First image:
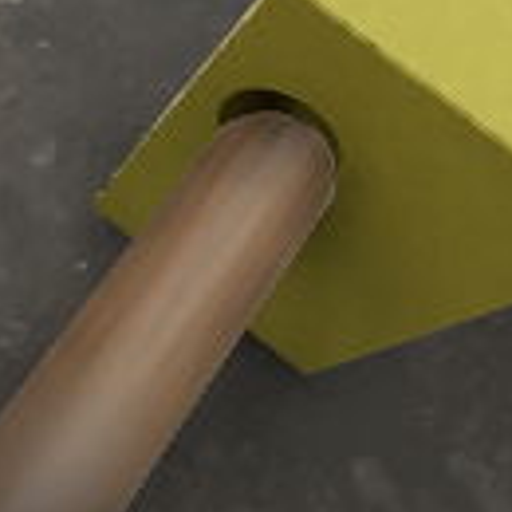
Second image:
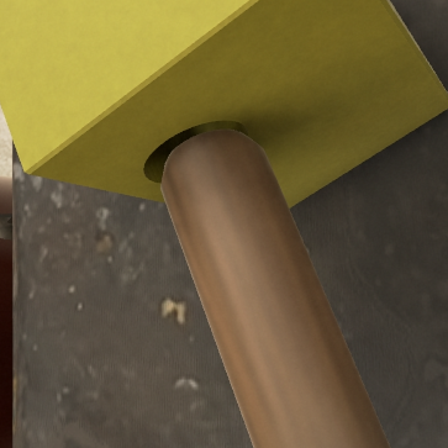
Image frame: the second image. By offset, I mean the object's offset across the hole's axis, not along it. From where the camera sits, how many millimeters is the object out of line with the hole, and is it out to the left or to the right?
1.8 mm, to the right
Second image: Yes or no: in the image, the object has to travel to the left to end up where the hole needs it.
Yes
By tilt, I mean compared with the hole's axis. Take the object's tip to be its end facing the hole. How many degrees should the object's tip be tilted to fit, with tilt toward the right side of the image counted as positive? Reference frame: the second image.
-3°
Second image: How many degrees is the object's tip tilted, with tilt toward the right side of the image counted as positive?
3°
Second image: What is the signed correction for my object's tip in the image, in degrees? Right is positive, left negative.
-3°
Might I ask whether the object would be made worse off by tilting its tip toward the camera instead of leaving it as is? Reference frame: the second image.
No
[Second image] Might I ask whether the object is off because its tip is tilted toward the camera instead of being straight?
No
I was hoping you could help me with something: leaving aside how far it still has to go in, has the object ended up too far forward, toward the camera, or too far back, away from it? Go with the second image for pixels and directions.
forward
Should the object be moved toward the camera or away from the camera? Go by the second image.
away from the camera
